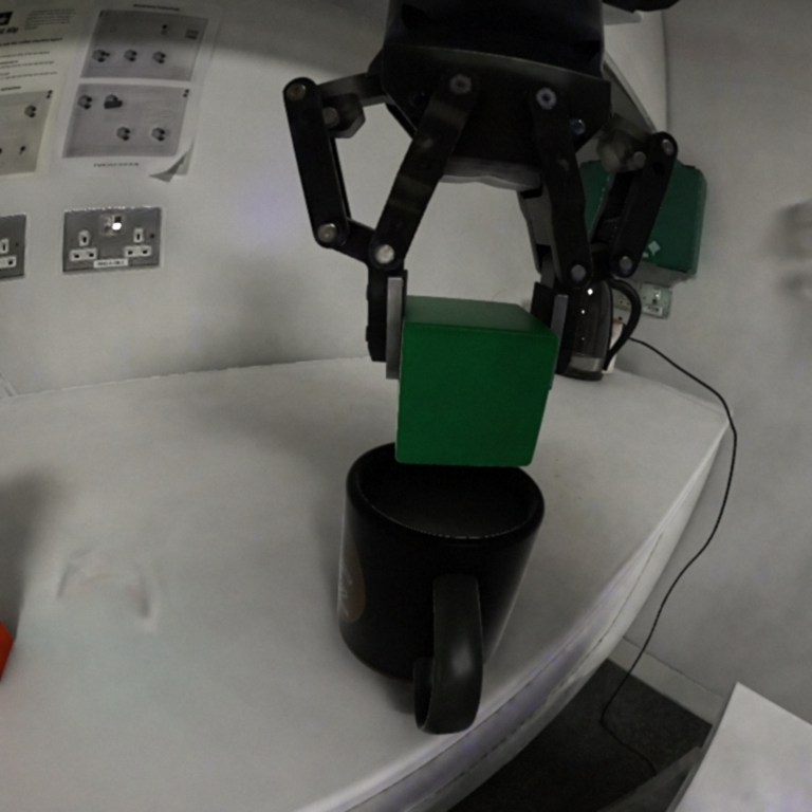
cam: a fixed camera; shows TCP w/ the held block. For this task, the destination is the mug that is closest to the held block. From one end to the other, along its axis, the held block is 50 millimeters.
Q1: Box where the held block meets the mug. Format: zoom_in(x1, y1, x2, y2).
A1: zoom_in(220, 230, 640, 650)
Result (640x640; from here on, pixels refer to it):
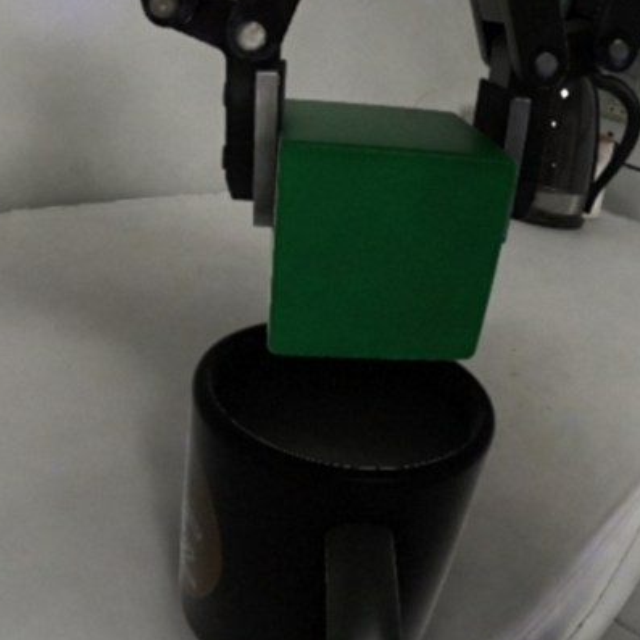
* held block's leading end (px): (361, 308)
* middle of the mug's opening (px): (347, 381)
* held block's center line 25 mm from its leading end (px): (373, 220)
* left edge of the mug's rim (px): (214, 355)
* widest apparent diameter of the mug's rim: 276 px
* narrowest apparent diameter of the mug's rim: 139 px
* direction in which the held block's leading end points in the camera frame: [-0.06, 0.90, 0.44]
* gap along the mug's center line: 22.8 mm
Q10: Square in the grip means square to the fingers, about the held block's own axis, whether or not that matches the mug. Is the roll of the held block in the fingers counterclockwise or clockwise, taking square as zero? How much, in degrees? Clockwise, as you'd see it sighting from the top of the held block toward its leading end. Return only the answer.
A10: 1° counterclockwise
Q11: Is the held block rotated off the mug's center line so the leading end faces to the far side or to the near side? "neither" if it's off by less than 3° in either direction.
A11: far side
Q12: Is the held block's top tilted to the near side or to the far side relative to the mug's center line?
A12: near side
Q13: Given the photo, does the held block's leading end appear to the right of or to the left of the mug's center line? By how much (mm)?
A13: 0.1 mm right
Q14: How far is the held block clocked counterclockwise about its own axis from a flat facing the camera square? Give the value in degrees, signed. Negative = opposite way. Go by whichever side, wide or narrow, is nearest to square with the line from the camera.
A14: 11
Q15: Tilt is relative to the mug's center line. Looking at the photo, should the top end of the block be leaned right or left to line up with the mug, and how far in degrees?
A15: Right, 2°
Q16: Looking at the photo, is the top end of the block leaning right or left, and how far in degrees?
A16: Left, 2°
